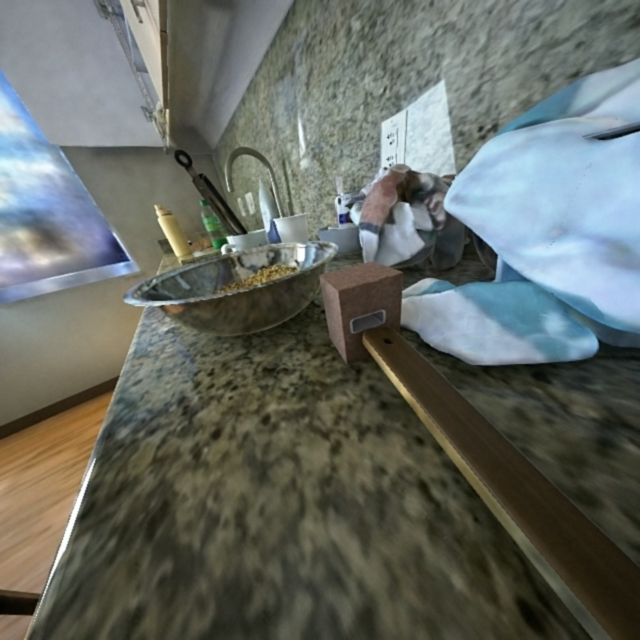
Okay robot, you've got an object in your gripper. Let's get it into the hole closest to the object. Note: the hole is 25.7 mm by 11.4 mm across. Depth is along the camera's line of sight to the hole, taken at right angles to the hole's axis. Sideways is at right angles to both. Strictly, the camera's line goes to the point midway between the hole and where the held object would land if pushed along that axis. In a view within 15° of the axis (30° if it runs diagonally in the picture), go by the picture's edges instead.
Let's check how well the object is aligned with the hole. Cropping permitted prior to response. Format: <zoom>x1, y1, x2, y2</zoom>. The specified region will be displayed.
<zoom>320, 270, 490, 440</zoom>
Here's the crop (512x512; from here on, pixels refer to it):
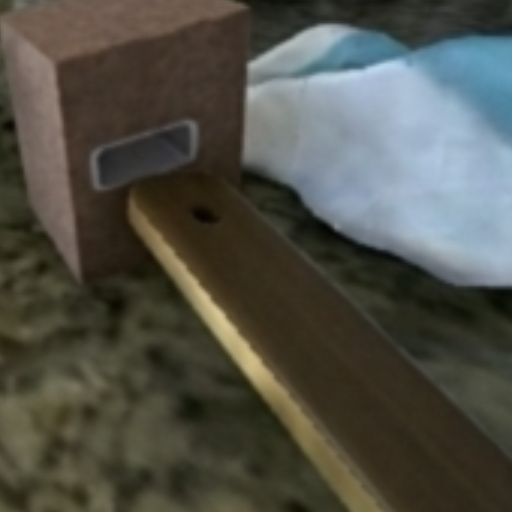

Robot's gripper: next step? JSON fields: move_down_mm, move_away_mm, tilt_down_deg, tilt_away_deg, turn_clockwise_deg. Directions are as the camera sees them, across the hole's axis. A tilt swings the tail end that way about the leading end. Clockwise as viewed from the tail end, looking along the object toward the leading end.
{"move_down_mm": -2.6, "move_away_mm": -9.3, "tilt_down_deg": -4, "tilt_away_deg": 0, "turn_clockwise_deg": -8}
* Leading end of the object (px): (162,185)
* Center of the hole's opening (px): (145,155)
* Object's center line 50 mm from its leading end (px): (295,336)
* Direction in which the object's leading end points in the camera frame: [-0.24, -0.49, 0.83]
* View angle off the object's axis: 45°
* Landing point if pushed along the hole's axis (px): (158,181)
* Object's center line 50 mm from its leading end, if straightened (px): (310,324)
